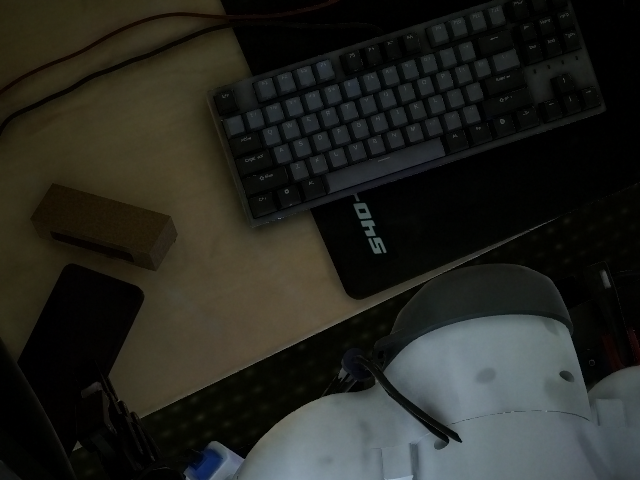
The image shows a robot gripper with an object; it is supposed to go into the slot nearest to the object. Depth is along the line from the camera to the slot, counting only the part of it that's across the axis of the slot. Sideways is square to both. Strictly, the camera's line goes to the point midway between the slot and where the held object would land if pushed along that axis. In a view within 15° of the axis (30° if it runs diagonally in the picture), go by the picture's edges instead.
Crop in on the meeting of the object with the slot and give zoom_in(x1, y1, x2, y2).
zoom_in(0, 170, 290, 460)
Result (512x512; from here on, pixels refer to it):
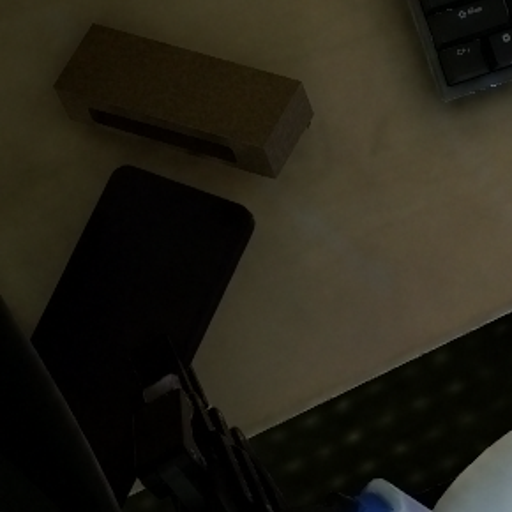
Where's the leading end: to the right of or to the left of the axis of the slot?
right
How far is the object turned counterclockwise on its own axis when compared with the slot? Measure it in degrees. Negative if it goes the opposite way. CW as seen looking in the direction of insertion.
1
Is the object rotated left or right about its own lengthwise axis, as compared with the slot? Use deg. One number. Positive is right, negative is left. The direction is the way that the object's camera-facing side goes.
-1
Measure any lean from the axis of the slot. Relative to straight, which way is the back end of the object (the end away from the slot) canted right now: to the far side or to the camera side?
Far side
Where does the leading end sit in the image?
(188, 186)
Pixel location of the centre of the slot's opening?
(161, 134)
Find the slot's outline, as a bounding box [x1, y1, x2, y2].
[88, 109, 236, 161]
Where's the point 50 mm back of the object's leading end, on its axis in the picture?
(145, 275)
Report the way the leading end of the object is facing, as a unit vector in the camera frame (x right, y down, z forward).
[0.40, -0.89, 0.23]
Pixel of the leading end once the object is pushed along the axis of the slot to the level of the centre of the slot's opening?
(205, 158)
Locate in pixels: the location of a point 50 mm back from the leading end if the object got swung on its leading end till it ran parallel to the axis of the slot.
(141, 265)
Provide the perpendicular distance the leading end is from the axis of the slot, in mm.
25 mm
